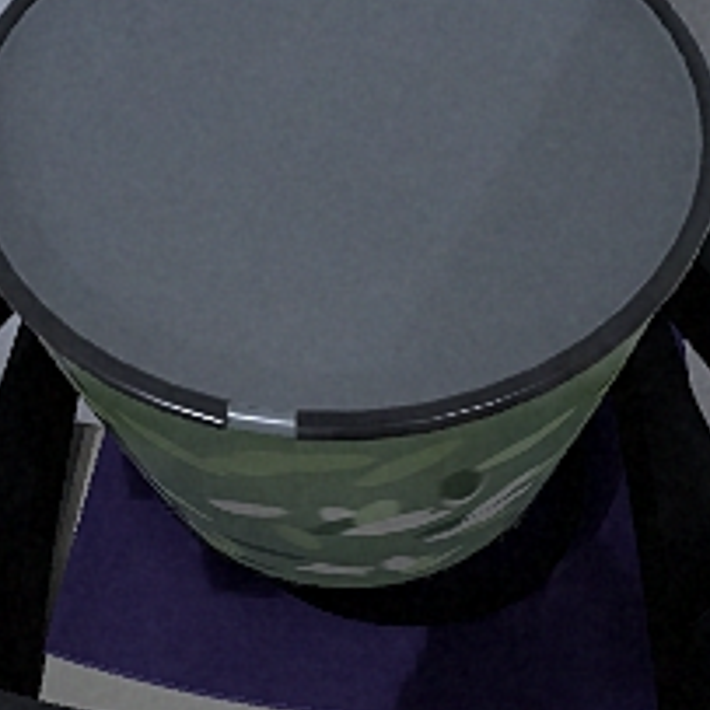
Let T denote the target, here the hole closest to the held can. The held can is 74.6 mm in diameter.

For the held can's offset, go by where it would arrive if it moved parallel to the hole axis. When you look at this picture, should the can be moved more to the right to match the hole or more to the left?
right

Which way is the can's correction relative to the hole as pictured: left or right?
Right

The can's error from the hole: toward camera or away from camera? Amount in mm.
Away from camera, 4.3 mm.

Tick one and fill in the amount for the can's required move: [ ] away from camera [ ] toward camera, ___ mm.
Toward camera, 4.3 mm

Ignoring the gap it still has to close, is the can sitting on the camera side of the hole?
No
